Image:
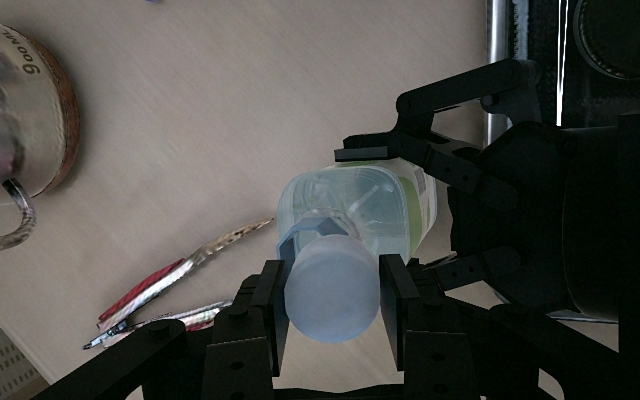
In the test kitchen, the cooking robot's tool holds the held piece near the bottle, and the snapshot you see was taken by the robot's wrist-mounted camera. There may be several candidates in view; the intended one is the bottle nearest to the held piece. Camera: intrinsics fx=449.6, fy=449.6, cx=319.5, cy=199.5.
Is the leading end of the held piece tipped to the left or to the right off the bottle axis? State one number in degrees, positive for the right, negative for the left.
-16

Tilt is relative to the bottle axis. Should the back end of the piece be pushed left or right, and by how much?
Left, 16°

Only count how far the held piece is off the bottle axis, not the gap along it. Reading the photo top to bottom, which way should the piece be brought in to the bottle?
Toward the top

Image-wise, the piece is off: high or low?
Low

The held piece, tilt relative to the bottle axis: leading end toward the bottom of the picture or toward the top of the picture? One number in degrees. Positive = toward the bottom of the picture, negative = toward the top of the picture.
0

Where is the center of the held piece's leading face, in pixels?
(335, 276)

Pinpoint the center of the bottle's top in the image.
(307, 258)

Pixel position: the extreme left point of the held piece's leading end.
(291, 276)

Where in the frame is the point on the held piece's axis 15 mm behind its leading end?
(336, 293)

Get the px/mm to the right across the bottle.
2.4

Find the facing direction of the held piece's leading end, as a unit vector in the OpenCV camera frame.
[0.01, -0.21, 0.98]

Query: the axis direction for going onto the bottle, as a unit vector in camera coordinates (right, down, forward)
[0.29, -0.19, 0.94]

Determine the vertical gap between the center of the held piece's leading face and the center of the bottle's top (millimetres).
8.6 mm

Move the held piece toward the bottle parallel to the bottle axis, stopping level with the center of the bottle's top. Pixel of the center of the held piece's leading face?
(341, 268)
